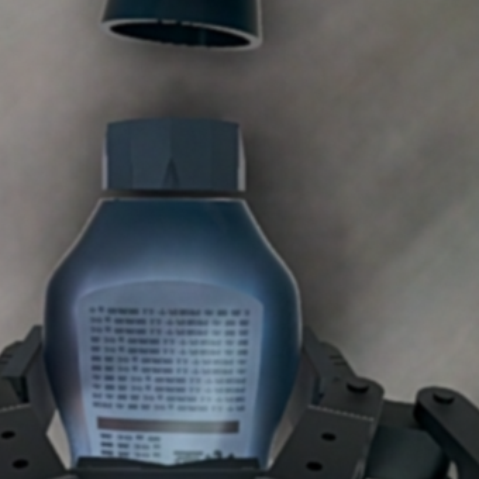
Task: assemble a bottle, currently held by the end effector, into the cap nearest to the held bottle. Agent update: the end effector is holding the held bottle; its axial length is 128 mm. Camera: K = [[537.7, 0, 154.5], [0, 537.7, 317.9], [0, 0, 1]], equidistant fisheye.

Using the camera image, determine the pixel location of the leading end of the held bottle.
[173, 126]
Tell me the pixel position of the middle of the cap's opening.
[180, 35]
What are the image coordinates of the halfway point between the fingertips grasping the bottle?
[171, 357]
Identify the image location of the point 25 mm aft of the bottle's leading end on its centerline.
[172, 225]
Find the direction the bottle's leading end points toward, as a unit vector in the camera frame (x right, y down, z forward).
[0.00, -0.97, -0.23]
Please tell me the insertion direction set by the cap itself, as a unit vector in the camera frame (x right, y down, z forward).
[0.10, -0.93, -0.36]
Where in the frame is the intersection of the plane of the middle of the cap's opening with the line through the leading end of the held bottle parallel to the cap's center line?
[182, 35]
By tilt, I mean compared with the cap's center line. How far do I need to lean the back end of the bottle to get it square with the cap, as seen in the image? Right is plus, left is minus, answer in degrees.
-5°
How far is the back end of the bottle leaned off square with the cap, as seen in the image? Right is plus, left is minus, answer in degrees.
5°
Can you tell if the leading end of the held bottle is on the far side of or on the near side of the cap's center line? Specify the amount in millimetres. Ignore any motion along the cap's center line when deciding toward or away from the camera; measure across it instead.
Hard to tell from this view: somewhere between 8.0 mm to the near side and 2.0 mm to the far side. I'd look again from closer, or from another side.
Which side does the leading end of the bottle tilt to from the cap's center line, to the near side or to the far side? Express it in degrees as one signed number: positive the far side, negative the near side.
8
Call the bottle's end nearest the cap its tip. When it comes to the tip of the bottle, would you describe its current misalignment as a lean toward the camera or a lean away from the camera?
Away
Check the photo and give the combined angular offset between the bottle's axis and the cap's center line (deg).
9°
